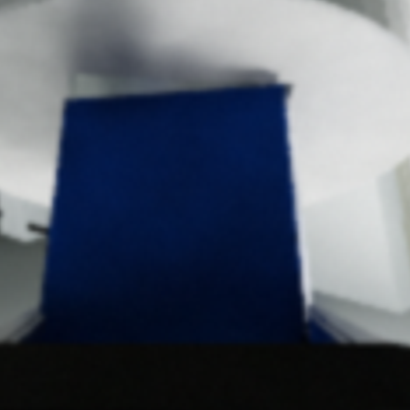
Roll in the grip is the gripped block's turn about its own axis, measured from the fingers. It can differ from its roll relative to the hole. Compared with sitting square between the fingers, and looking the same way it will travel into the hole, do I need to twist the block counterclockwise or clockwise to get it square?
clockwise
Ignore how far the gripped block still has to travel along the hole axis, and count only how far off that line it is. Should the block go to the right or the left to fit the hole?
It should go to the left.
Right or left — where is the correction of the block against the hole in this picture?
Left
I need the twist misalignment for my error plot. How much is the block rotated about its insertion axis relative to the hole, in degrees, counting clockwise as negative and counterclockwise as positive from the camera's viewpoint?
14.2°
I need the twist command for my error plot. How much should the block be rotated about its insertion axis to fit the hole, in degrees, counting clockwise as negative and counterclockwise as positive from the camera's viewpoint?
-14.2°
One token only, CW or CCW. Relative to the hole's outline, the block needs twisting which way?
CW
